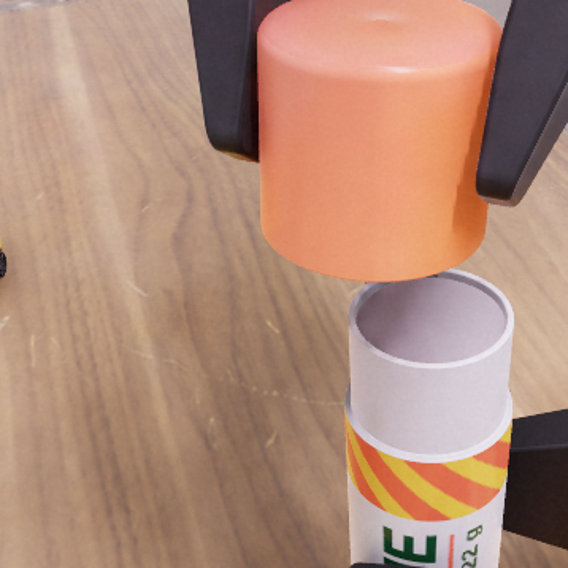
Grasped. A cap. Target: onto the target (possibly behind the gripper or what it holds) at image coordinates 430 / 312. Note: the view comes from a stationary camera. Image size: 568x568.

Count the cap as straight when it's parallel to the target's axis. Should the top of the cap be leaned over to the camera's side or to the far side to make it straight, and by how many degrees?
To the camera's side, 2 degrees.
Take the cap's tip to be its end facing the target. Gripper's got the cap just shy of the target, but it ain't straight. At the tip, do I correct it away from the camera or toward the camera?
Away
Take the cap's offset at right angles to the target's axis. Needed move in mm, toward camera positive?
-14.7 mm
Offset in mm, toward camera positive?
14.7 mm
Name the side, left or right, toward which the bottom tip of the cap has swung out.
left
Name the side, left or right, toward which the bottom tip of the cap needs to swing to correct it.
right
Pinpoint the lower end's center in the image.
(372, 220)
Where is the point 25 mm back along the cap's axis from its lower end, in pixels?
(381, 20)
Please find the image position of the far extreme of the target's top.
(428, 265)
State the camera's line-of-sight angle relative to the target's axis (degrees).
52°
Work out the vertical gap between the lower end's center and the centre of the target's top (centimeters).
2.55 cm
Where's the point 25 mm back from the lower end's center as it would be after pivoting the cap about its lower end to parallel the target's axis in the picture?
(368, 23)
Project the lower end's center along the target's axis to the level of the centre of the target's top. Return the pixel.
(375, 377)
